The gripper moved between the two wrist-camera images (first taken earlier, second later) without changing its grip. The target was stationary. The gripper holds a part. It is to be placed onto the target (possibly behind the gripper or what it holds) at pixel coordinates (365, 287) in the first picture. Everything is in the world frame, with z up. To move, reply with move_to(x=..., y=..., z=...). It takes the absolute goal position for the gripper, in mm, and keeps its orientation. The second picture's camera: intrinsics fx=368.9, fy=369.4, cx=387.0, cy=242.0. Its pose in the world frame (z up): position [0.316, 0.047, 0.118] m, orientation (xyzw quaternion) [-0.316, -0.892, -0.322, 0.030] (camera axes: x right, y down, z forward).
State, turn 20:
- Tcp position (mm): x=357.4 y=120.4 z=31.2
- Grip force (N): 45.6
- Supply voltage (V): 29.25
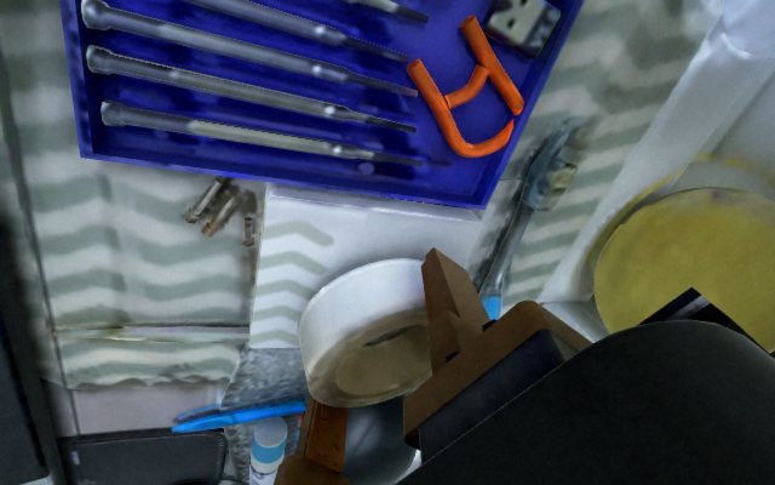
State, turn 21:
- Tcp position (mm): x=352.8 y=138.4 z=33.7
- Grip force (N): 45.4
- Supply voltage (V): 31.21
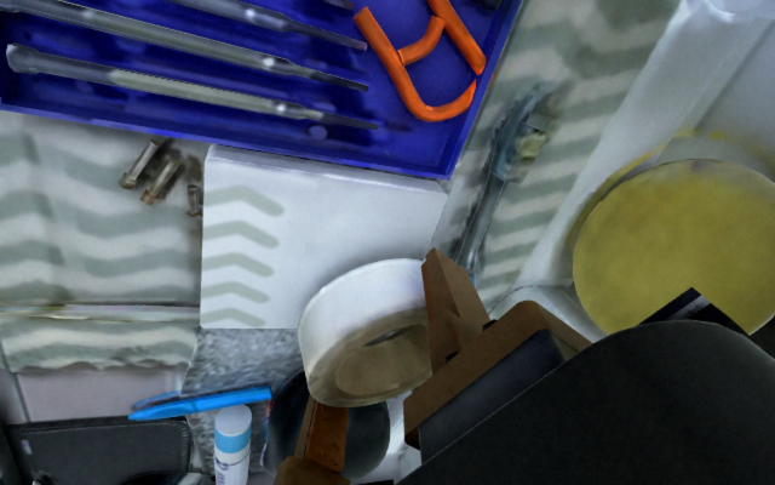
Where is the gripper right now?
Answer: x=352.8 y=138.4 z=33.7
